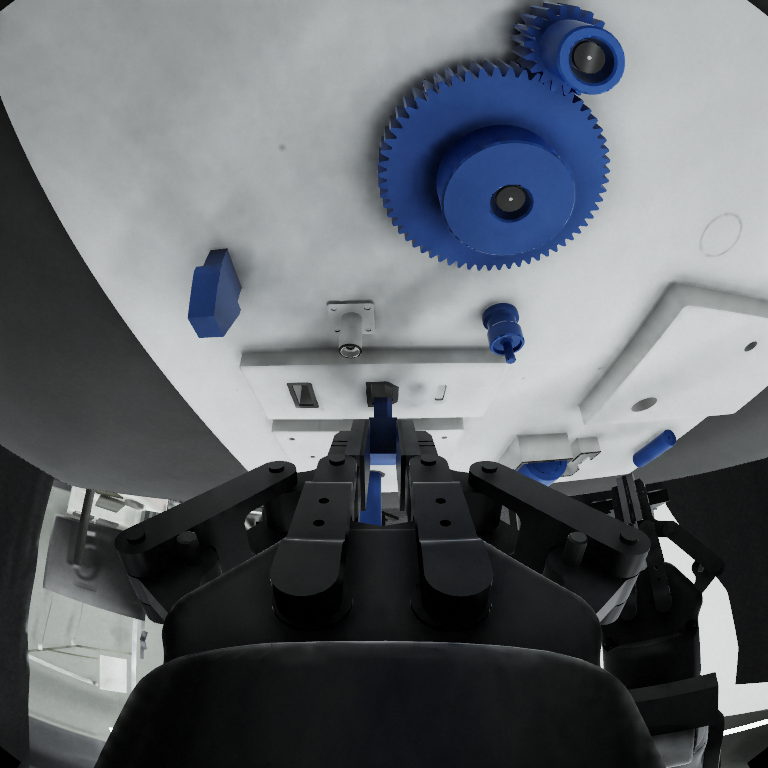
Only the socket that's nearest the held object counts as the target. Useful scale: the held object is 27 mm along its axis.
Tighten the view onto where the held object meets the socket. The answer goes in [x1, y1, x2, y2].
[290, 330, 430, 470]
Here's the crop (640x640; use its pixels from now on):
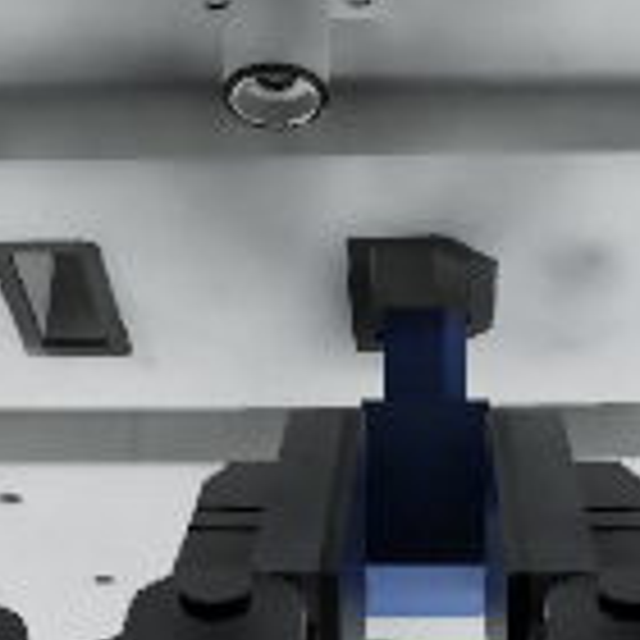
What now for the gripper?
Swing the held object's back end 6.6° toward the camera, pivoting on its leading end. Shift the held object 1.6 mm toward the camera. Then slide it straight in.
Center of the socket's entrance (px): x=421, y=297
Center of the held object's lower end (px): x=424, y=339
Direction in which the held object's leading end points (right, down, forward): [0.00, -0.90, 0.43]
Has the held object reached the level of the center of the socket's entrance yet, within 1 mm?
No
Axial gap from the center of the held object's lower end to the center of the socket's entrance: 4.0 mm
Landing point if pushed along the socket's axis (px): x=424, y=305
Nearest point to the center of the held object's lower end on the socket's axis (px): x=422, y=331
